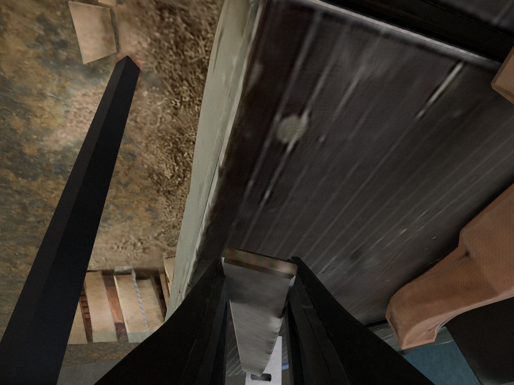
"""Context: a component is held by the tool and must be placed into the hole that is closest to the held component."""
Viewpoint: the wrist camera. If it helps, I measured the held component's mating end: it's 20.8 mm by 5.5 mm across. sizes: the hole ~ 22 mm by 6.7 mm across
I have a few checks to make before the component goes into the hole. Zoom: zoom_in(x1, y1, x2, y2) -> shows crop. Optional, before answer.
zoom_in(180, 285, 280, 385)
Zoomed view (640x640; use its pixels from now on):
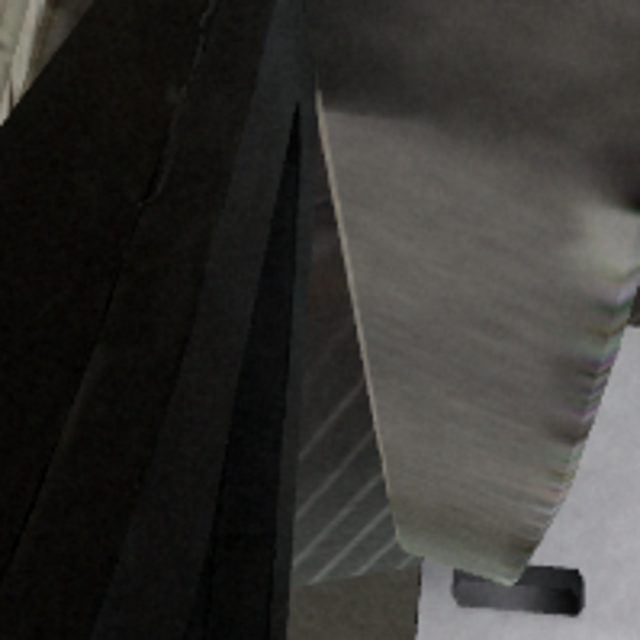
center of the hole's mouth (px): (518, 587)
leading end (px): (458, 552)
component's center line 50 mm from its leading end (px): (460, 515)
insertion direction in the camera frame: [0.00, 0.67, 0.74]
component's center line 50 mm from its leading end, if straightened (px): (455, 490)
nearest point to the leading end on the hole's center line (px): (518, 585)
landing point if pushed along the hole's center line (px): (458, 553)
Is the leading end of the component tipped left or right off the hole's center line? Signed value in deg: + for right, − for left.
-1
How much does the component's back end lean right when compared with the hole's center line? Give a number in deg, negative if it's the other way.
+1
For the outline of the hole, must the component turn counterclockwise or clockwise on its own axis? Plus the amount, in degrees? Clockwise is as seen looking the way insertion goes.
counterclockwise, 11°
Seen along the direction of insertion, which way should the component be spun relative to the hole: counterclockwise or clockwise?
It should be spun counterclockwise.
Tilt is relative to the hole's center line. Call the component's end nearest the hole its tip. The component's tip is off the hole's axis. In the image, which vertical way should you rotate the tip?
Down
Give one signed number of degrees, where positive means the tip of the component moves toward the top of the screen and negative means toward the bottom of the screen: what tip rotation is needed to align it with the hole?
-4
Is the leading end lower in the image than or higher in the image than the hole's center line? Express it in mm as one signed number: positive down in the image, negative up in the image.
-4.7
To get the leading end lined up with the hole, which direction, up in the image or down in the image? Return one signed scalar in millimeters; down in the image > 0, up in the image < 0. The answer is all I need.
+4.7
